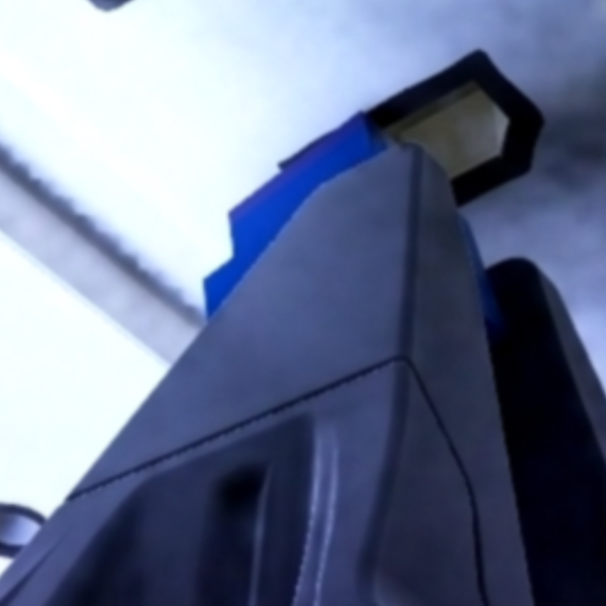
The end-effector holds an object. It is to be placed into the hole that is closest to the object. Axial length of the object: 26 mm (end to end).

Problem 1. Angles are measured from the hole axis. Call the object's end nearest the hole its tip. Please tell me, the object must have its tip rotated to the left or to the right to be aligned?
To the right.
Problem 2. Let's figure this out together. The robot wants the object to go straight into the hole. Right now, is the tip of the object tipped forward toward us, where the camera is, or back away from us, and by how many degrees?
Back away from us, 8.2 degrees.
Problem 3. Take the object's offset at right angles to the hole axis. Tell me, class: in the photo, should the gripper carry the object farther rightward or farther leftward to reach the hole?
It should carry it farther rightward.
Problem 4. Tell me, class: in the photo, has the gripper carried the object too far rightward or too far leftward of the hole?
It has carried it too far leftward.
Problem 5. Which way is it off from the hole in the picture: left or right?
Left
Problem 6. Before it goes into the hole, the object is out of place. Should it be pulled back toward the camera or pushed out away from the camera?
Pulled back
